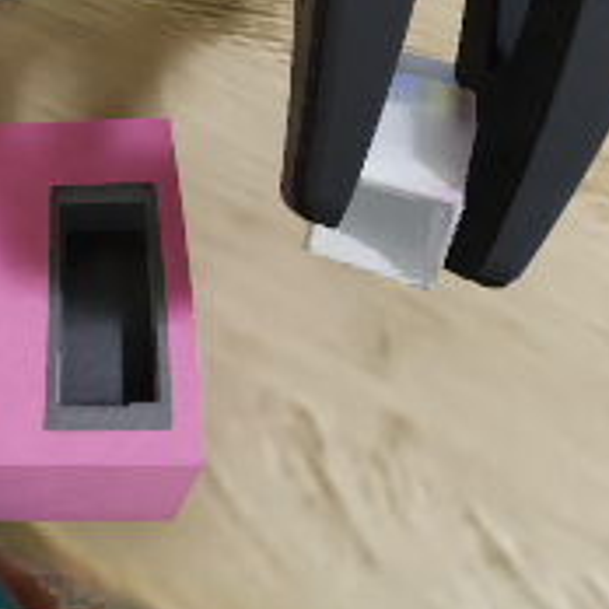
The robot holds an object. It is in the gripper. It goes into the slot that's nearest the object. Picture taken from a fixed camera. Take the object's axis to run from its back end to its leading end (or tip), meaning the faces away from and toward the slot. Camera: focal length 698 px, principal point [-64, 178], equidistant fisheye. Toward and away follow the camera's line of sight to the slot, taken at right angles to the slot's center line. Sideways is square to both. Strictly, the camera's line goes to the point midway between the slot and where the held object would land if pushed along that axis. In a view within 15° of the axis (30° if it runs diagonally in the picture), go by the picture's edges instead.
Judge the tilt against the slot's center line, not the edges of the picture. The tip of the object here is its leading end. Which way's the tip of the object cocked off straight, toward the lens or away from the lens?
Toward
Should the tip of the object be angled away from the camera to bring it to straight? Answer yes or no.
yes
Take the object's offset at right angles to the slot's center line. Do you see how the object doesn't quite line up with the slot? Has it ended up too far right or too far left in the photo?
It's ended up too far right.
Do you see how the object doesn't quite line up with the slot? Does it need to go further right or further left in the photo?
It needs to go further left.
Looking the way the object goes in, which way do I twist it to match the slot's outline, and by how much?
Counterclockwise, 29.6°
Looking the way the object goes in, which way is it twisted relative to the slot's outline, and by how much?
Clockwise, 29.6°
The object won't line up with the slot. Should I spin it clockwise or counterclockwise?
Spin it 29.6° counterclockwise.
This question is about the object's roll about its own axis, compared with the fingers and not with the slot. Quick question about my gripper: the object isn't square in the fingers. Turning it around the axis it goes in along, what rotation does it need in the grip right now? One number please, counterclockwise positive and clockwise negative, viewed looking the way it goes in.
8.1°
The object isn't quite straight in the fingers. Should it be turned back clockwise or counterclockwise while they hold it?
It should be turned back counterclockwise, 8.1 degrees.
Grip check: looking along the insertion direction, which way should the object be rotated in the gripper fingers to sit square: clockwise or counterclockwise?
Counterclockwise
